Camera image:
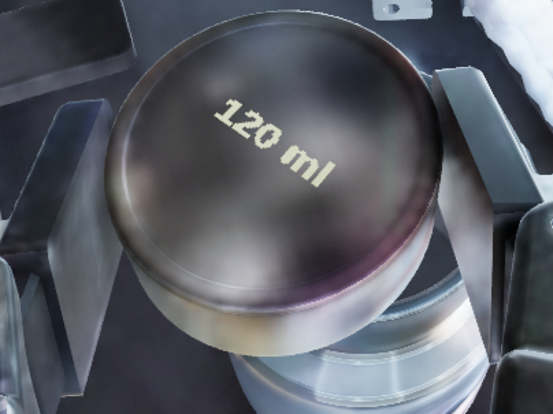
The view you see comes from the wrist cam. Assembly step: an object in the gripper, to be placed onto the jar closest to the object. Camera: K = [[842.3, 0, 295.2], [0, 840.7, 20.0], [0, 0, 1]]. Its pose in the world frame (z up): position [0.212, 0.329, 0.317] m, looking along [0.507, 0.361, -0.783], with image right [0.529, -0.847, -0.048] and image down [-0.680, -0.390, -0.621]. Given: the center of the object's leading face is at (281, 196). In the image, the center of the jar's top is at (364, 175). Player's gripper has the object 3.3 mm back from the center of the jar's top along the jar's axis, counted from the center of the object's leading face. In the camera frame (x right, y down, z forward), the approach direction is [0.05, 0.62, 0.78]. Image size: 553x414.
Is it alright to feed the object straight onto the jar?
No. Move the object 13.5 mm right and 4.7 mm farther from the camera. Then push it straight on.
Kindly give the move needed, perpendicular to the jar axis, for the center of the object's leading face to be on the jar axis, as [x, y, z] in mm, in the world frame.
[11.3, -8.7, 0.0]
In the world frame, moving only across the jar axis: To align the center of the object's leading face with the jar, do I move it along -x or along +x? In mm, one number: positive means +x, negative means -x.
11.3
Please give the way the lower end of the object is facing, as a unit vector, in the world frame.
[-0.02, -0.02, -1.00]
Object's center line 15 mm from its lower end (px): (274, 145)
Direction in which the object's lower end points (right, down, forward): [0.05, 0.64, 0.77]
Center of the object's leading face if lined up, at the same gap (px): (365, 165)
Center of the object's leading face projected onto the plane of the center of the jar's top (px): (282, 205)
